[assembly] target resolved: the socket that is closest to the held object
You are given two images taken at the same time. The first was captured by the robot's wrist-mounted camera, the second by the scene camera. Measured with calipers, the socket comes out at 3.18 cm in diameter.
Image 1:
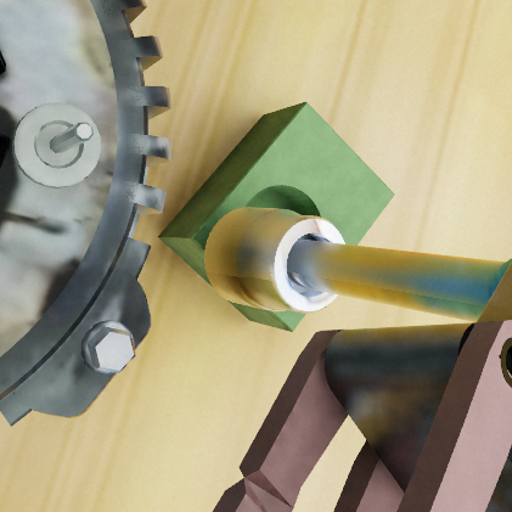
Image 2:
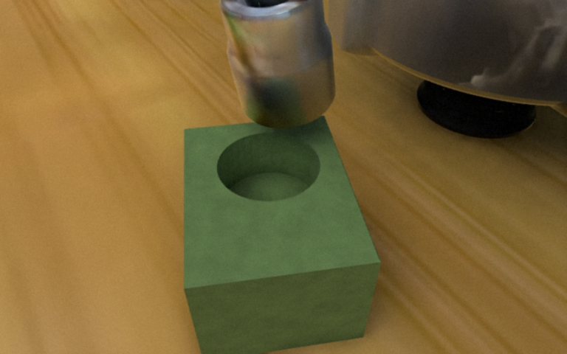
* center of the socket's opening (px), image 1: (281, 231)
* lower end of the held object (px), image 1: (245, 255)
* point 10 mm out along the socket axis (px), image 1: (294, 231)
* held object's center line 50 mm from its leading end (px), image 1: (343, 269)
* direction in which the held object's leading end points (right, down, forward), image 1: [-0.59, 0.03, 0.81]
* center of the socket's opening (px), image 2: (268, 164)
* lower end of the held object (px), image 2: (288, 96)
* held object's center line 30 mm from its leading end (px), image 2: (272, 10)
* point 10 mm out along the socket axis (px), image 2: (267, 138)
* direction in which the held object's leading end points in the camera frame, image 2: [0.15, 0.65, 0.74]
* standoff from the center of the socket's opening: 12.1 mm
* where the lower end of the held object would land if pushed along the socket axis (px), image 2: (287, 127)
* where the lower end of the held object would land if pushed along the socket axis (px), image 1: (231, 253)

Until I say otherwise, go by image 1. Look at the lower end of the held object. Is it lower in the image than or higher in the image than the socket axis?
lower

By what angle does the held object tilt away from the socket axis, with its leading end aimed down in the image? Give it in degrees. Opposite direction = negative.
-2

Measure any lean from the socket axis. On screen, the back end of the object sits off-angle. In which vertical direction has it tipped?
Down

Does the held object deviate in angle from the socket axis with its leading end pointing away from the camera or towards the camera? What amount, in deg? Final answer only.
towards, 10°

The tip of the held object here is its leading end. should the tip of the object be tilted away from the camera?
yes

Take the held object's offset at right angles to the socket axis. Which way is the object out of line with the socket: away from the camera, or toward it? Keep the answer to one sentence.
It is out of line toward the camera.
